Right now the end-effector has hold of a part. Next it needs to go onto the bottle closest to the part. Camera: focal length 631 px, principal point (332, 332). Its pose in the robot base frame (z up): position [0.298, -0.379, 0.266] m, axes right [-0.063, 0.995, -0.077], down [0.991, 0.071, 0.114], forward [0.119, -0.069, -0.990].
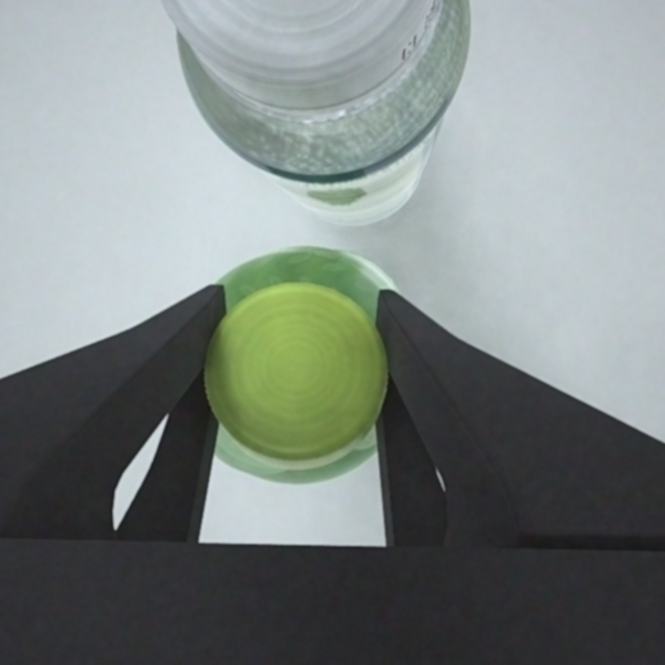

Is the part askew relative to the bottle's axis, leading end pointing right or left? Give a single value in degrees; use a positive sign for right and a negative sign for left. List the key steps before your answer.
Leading end at (298, 382)
10 mm back along its center line: (296, 368)
If it were straight, that would be at (290, 394)
The difference has a component of 5.5 px right
At about 6.17 px/mm, that's 5.5 / 6.17 = 0.9 mm
Its back end leans asin(0.9 / 10) = 5° that way, so its leading end points left
=> -5
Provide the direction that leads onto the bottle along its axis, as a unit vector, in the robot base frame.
[0.00, 0.00, -1.00]
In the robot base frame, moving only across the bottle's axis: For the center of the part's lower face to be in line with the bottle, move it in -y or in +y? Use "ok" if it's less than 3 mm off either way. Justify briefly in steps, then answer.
Move right ≈ -8.6 mm, along [-0.06, 1.00, 0.00]
Move down in the image ≈ 7.0 mm, along [1.00, 0.06, 0.00]
y: -8.6 × 1.0 + 7.0 × 0.06 = -8.2 mm
=> -y
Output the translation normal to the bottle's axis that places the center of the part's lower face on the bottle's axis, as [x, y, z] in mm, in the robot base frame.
[7.5, -8.2, 0.0]
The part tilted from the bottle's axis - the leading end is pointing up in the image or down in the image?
down
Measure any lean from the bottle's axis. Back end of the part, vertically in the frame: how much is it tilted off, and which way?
24°, up
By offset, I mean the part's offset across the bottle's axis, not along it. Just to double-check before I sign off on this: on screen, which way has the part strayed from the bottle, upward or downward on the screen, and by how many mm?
Upward, 7.0 mm
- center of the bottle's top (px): (259, 410)
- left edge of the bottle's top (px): (192, 408)
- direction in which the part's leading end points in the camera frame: [-0.02, 0.30, 0.95]
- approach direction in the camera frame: [0.08, -0.11, 0.99]
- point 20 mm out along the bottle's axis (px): (234, 439)
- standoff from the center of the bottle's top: 7.7 mm
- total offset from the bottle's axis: 11.1 mm
